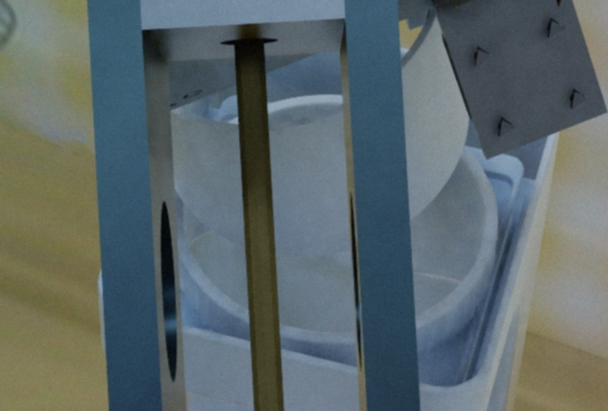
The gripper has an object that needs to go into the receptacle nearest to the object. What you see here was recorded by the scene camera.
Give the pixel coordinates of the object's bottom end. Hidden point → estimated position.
[314, 119]
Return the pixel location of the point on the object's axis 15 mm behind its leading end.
[304, 89]
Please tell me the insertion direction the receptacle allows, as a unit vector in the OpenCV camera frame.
[-0.02, 0.66, 0.75]
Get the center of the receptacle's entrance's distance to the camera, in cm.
52.8 cm
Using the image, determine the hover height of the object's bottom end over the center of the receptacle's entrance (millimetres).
13
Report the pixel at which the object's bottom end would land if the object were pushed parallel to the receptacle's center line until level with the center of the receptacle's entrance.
[313, 153]
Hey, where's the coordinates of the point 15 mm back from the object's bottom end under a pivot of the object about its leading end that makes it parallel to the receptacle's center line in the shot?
[315, 80]
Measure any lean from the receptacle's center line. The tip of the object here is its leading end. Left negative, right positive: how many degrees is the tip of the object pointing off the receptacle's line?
10°
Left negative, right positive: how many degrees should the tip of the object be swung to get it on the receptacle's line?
-10°
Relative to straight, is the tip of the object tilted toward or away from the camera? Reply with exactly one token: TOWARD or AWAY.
AWAY
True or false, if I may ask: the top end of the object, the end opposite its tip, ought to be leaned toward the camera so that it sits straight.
False
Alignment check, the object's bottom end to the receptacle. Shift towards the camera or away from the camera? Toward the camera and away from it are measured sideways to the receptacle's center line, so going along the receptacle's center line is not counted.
Towards
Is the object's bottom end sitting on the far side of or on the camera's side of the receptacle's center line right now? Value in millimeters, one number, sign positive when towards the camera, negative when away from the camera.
-12
